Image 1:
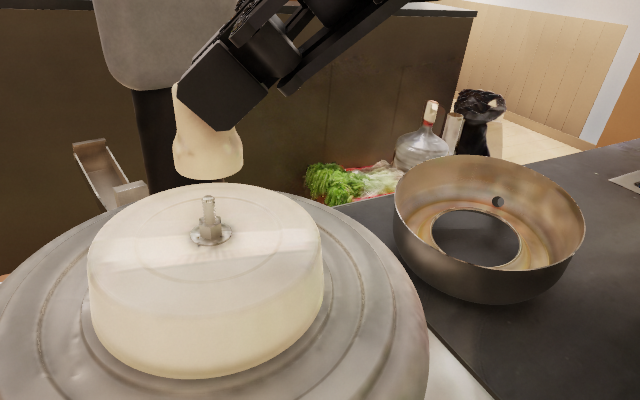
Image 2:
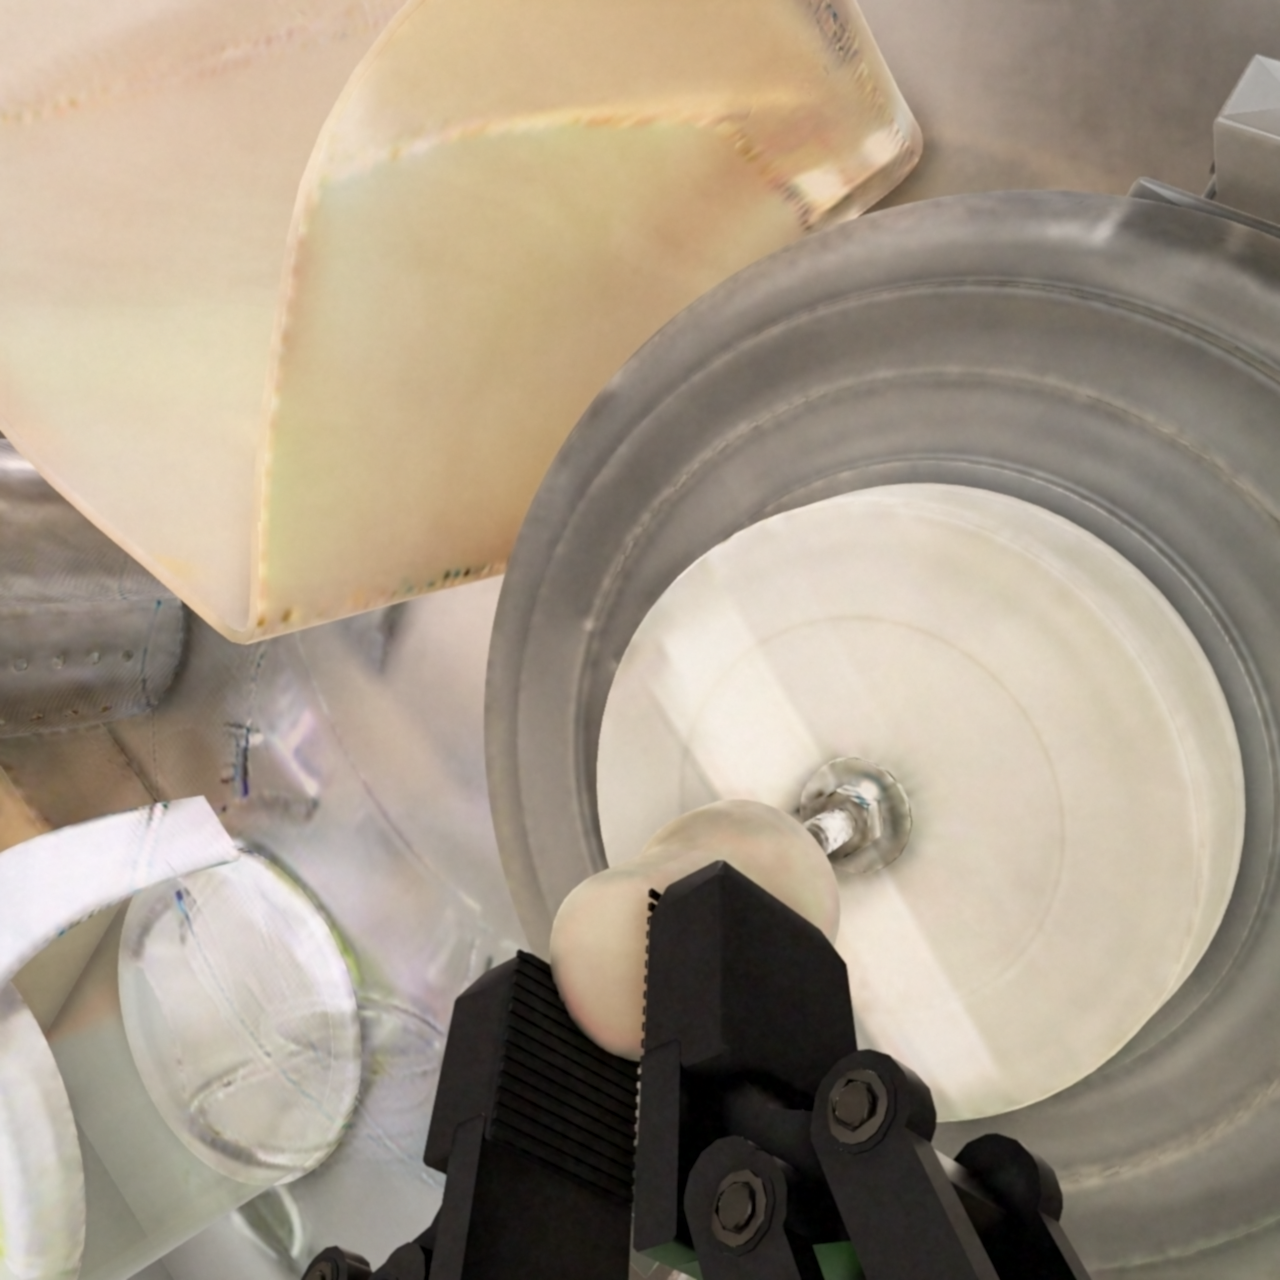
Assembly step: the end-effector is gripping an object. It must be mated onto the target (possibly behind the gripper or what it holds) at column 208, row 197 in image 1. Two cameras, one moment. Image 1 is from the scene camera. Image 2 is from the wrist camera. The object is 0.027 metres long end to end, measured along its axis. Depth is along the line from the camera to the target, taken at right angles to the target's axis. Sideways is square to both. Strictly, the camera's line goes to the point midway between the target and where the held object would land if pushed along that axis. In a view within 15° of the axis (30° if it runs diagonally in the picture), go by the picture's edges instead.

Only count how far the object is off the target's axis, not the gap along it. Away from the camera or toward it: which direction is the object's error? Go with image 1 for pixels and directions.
Toward the camera.
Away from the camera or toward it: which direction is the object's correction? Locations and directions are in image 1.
Away from the camera.
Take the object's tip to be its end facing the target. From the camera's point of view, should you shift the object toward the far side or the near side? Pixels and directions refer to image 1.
The far side
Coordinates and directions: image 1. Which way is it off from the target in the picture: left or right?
Right
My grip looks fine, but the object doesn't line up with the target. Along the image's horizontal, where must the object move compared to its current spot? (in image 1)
To the left of it.
